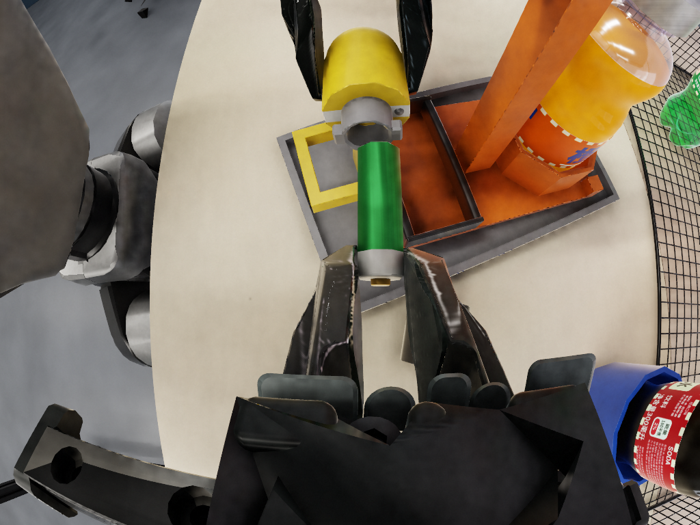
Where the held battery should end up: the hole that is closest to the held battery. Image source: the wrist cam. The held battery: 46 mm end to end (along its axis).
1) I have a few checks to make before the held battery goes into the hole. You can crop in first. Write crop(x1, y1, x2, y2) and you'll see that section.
crop(260, 30, 570, 340)
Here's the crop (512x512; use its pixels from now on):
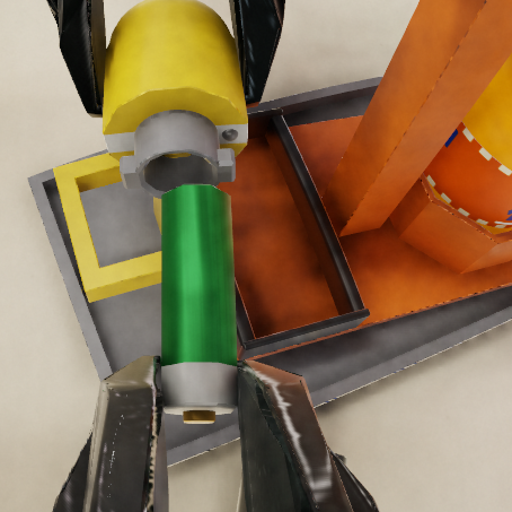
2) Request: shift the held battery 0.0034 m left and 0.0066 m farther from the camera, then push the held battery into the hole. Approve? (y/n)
No. Swing the held battery's rear end 6° closer to the camera, pivoting on its leading end. Then make that move, and push it straight in.
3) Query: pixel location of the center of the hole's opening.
(178, 177)
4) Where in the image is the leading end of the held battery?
(195, 198)
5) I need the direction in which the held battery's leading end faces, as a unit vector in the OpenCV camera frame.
[0.01, -0.99, 0.16]
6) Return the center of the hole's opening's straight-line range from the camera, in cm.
12.9 cm
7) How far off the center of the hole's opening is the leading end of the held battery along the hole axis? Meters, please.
0.0107 m
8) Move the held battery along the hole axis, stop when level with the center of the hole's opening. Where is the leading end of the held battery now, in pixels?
(192, 158)
